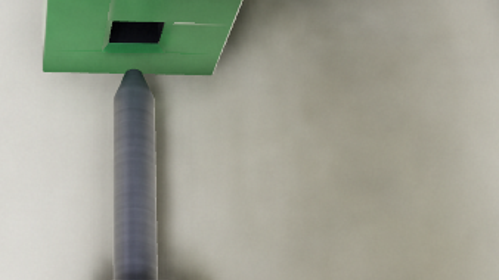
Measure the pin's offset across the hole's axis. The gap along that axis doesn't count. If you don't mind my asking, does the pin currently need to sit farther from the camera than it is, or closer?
closer

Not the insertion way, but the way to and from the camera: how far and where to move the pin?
2.5 mm closer to the camera

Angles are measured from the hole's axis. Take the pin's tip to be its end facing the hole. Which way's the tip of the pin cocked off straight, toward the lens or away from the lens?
Away

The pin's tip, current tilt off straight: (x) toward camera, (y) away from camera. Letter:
y
